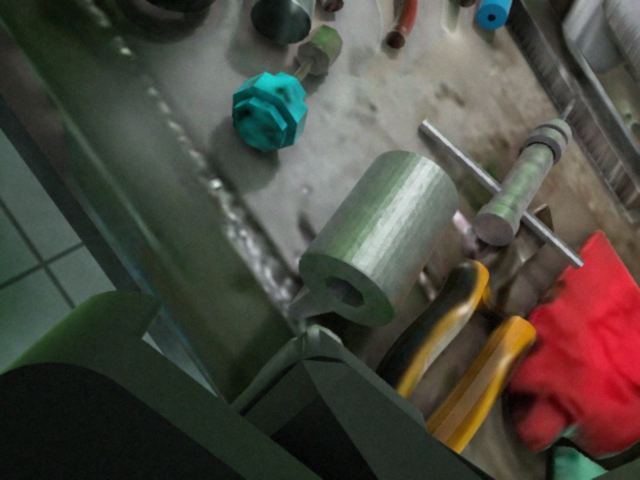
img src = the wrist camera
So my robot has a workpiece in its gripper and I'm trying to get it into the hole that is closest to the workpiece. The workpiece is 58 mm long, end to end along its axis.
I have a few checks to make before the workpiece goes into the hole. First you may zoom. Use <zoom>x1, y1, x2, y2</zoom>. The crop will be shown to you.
<zoom>310, 250, 440, 380</zoom>
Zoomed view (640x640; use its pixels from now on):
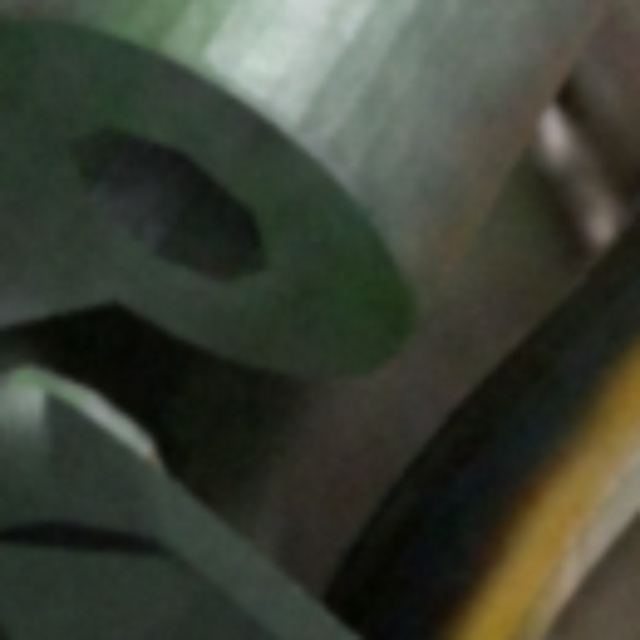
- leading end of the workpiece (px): x=85, y=424
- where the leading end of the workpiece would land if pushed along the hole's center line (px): x=227, y=208

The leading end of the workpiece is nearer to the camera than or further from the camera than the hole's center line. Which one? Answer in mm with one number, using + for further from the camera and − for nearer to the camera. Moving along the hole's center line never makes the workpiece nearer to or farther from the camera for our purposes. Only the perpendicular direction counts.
-4.4

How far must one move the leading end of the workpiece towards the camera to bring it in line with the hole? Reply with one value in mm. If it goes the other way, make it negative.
-4.4
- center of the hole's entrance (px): x=167, y=206
